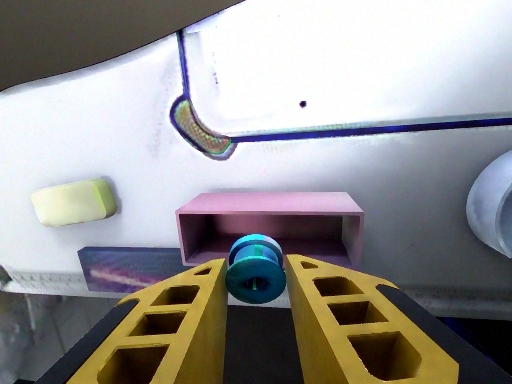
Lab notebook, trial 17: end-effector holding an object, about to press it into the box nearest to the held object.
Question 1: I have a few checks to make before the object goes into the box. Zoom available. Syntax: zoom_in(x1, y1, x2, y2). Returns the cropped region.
zoom_in(140, 74, 450, 384)
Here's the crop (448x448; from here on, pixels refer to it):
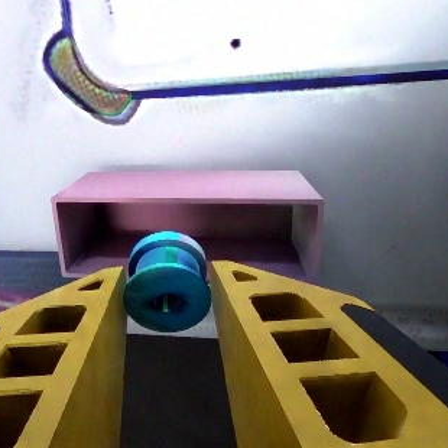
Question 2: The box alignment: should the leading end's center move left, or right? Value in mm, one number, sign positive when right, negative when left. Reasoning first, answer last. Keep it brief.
Leading end at [167, 263], box at [180, 242]
Gap along the axis ≈ 14.9 mm
Pushed straight in, it lands at [174, 241]
Its miss has a component of 5.8 px left
Scale that way ≈ 2.83 px/mm
Offset = 5.8 / 2.83 = 2.0 mm
So: 2.0
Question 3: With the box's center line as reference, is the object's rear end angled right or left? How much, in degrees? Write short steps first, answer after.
Leading end at [167, 263]
10 mm back along its center line: [167, 287]
If it were straight, that would be at [162, 282]
The difference has a component of 6.2 px right
At about 3.56 px/mm, that's 6.2 / 3.56 = 1.7 mm
Its rear end leans asin(1.7 / 10) = 10° that way, so its leading end points left
So: 10° right
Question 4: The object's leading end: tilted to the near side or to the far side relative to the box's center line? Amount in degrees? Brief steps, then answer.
Leading end at [167, 263]
10 mm back along its center line: [167, 287]
If it were straight, that would be at [162, 282]
The difference has a component of 3.5 px to the far side
At about 3.04 px/mm, that's 3.5 / 3.04 = 1.2 mm
Its rear end leans asin(1.2 / 10) = 7° that way, so its leading end points to the near side
So: 7° to the near side
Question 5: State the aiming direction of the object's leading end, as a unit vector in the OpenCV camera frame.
[0.01, -0.40, 0.91]
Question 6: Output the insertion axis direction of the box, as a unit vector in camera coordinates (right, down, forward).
[0.15, -0.26, 0.95]
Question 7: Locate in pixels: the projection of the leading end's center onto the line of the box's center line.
[174, 264]
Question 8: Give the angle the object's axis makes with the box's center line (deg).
12
